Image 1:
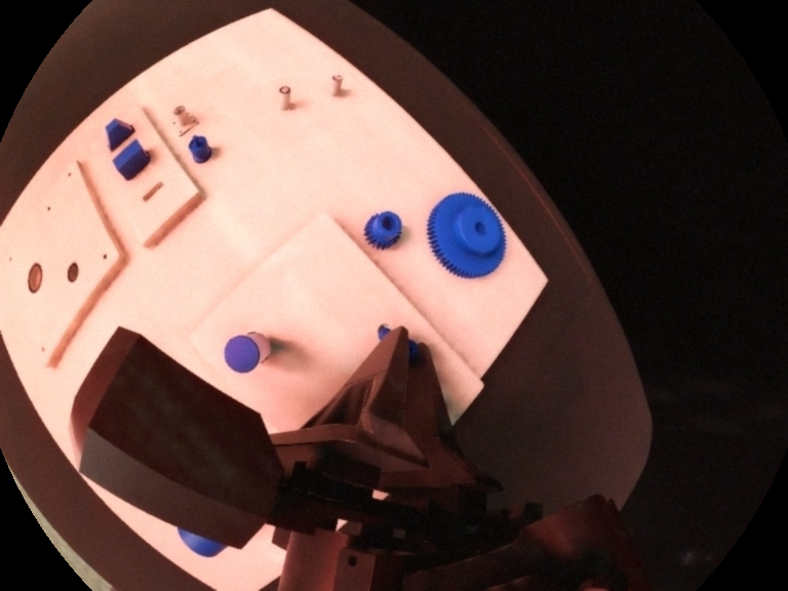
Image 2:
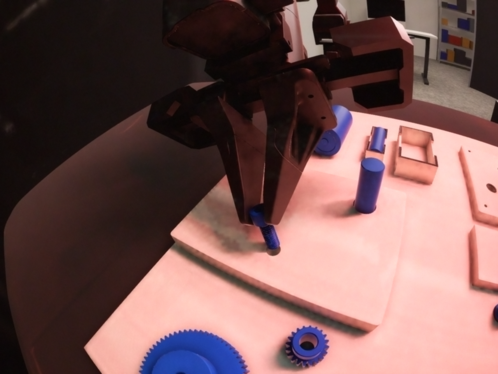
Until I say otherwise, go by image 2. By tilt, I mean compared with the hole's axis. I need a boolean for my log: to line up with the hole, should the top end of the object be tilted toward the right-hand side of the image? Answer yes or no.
yes
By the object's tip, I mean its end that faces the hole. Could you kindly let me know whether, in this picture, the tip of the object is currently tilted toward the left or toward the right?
The tip is tilted toward the right.
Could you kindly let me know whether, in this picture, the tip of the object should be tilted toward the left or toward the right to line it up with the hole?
The tip should be tilted toward the left.
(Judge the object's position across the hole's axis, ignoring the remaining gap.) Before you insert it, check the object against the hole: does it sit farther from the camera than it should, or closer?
Farther
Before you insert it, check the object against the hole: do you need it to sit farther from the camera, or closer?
Closer
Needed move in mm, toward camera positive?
1.7 mm
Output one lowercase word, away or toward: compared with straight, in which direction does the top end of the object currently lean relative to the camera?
away
